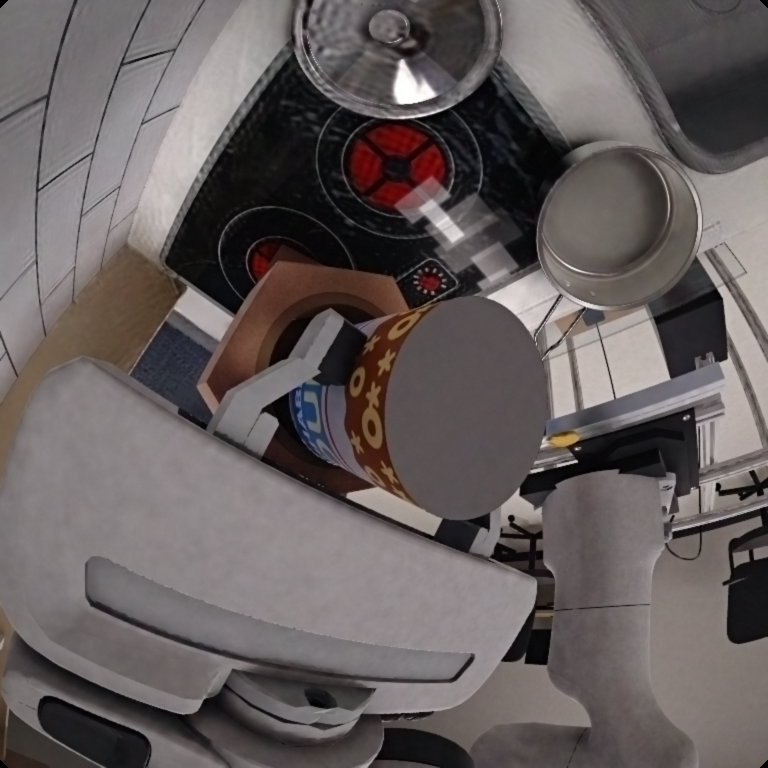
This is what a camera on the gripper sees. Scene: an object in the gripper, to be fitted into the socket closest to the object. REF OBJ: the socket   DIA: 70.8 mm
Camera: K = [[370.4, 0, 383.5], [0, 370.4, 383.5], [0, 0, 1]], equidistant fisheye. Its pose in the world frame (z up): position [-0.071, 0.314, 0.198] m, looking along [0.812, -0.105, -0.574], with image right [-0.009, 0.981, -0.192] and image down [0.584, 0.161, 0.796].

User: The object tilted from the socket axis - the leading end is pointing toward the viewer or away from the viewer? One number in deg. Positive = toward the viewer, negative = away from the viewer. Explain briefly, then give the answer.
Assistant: If it were straight, the object would be seen about 29° from end-on
It's seen about 26° from end-on
Its back end leans 29 - 26 = 3° toward the viewer, so its leading end points away from the viewer
Answer: -3

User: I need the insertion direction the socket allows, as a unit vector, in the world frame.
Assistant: [0.70, -0.62, -0.35]

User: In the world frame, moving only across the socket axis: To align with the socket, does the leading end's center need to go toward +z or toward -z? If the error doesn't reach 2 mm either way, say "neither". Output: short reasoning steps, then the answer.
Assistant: Move toward the bottom of the picture ≈ -8.1 mm, along [0.58, 0.21, 0.79]
Move away from the viewer ≈ -6.1 mm, along [0.42, 0.76, -0.50]
z: -8.1 × 0.79 + -6.1 × -0.5 = -3.3 mm
Answer: -z

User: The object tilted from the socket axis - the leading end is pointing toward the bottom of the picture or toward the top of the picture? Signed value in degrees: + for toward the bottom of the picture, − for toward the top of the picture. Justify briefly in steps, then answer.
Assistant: Leading end at [357, 396]
50 mm back along its center line: [421, 403]
If it were straight, that would be at [428, 396]
The difference has a component of 6.9 px toward the bottom of the picture
At about 2.89 px/mm, that's 6.9 / 2.89 = 2.4 mm
Its back end leans asin(2.4 / 50) = 3° that way, so its leading end points toward the top of the picture
Answer: -3

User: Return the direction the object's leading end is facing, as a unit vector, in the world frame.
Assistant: [0.70, -0.58, -0.42]

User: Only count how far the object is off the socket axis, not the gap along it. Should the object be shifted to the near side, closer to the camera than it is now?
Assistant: Yes

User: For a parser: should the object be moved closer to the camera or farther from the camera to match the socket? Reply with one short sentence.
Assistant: It should be moved closer to the camera.
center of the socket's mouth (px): [342, 379]
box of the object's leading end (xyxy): [288, 325, 416, 466]
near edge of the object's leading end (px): [288, 400]
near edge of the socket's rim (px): [267, 382]
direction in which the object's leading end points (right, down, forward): [-0.50, -0.02, 0.87]
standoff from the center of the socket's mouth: 2.6 mm
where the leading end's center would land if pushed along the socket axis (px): [355, 396]
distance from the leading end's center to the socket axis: 10.1 mm
